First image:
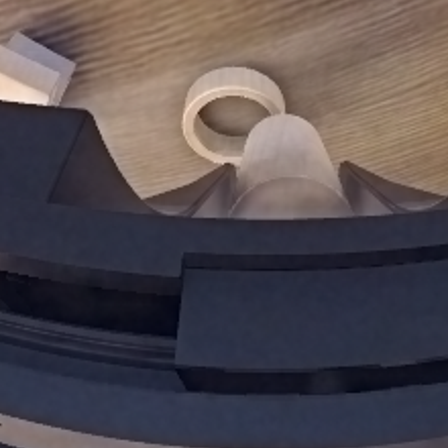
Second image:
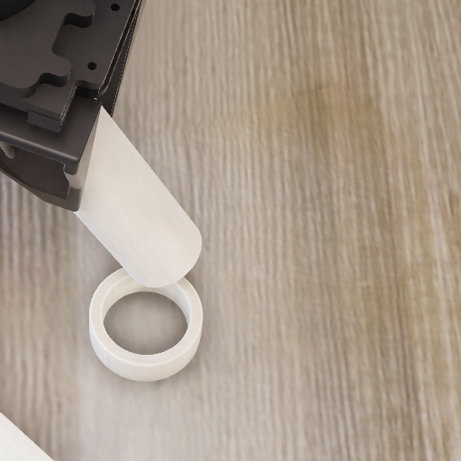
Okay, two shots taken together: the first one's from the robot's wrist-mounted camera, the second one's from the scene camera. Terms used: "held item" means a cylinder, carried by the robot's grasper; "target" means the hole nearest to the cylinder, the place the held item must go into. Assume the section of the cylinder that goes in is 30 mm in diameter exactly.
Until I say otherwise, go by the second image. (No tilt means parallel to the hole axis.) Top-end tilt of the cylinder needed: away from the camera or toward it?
The top end needs tilting 5° toward the camera.
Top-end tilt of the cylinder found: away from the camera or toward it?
The top end is tilted 5° away from the camera.
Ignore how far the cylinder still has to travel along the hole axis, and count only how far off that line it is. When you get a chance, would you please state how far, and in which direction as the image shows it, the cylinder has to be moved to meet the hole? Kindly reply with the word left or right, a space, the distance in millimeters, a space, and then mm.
left 5.4 mm
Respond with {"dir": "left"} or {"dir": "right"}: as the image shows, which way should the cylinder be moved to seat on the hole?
{"dir": "left"}
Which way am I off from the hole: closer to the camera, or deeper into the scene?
Deeper into the scene.
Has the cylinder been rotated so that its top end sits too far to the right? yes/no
no
